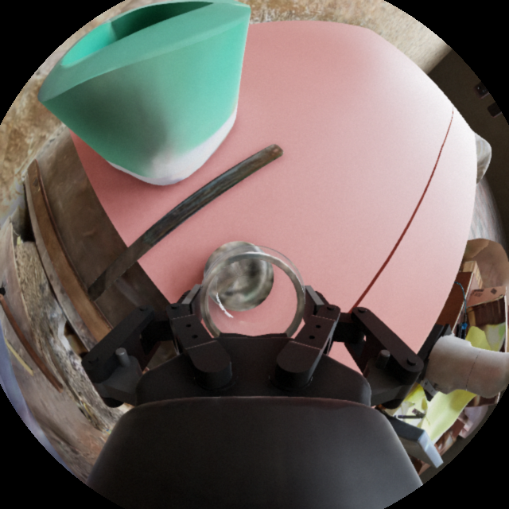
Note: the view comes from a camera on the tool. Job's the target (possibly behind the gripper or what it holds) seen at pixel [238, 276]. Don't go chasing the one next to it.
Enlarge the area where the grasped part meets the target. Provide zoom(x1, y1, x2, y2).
zoom(200, 220, 310, 330)
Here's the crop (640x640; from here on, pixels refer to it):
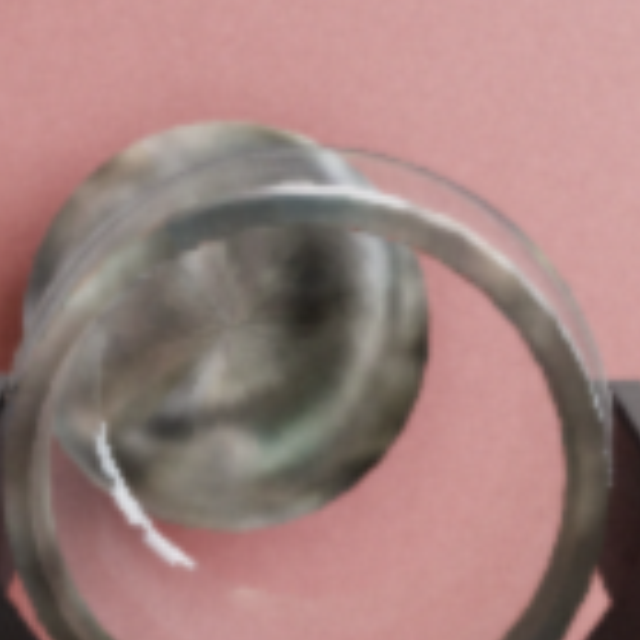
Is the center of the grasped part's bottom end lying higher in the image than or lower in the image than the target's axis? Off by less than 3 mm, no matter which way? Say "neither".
lower
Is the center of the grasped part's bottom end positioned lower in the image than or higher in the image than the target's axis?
lower
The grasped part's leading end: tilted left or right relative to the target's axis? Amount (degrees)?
7° right
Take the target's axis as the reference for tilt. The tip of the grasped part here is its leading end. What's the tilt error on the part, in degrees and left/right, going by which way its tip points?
7° right
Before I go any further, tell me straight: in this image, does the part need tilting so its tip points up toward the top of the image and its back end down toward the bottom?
No
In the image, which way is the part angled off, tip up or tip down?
Tip up
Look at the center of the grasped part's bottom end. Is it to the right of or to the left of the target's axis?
right
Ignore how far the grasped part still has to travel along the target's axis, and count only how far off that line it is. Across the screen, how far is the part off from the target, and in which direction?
13.0 mm to the right
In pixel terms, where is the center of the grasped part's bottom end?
(311, 395)
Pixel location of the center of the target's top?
(227, 325)
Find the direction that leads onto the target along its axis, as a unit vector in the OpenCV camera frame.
[-0.11, 0.10, 0.99]
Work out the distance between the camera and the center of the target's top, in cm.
18.8 cm
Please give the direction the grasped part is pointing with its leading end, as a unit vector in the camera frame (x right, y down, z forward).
[0.01, -0.02, 1.00]
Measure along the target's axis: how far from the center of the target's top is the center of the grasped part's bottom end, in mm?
Can't tell exactly from nearly end-on: about 0 to 15 mm. A side view would help.
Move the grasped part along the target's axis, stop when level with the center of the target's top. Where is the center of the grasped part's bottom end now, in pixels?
(306, 392)
